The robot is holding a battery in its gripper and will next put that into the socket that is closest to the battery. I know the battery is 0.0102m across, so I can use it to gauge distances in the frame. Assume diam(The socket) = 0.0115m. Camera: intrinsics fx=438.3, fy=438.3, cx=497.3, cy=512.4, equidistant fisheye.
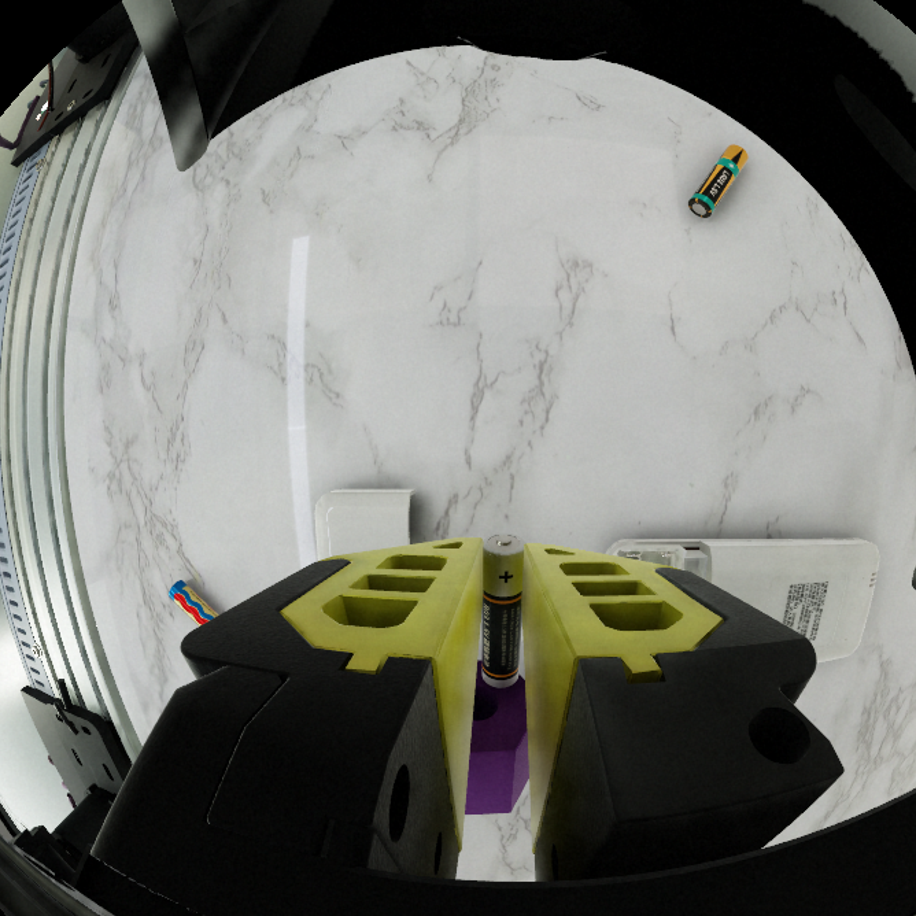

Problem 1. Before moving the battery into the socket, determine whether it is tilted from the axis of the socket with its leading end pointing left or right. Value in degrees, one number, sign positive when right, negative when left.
-1

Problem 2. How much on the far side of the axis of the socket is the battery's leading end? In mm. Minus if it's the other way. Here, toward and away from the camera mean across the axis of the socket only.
8.6

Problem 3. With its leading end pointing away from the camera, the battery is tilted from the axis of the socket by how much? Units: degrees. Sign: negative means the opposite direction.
-5

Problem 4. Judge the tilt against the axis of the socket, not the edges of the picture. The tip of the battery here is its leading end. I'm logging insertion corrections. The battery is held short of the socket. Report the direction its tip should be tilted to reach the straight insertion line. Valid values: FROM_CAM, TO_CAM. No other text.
FROM_CAM

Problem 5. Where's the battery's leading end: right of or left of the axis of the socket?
Right

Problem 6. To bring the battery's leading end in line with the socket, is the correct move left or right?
Left
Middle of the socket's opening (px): (477, 703)
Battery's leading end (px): (500, 676)
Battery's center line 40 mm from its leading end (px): (503, 556)
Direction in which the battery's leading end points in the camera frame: [-0.02, 0.90, 0.44]
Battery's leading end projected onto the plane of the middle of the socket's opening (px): (500, 677)
